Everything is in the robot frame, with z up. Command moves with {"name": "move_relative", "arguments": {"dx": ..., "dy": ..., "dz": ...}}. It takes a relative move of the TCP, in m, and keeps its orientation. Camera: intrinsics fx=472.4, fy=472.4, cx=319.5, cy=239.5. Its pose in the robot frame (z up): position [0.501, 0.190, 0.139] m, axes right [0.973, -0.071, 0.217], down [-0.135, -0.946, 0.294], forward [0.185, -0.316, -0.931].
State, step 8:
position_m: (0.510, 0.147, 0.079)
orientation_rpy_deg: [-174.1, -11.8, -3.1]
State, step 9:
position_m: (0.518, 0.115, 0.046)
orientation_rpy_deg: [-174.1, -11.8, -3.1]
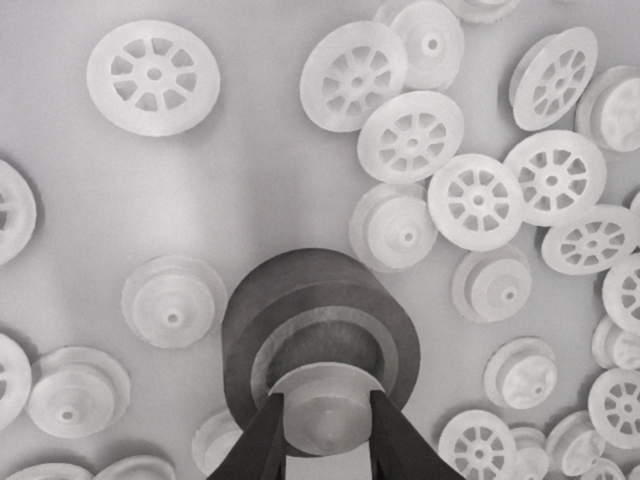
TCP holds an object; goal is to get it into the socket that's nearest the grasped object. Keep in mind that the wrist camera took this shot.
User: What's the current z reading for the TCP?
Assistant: 0.046 m
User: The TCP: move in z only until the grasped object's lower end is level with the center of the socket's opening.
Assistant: {"name": "move_relative", "arguments": {"dx": 0.000, "dy": 0.000, "dz": -0.008}}
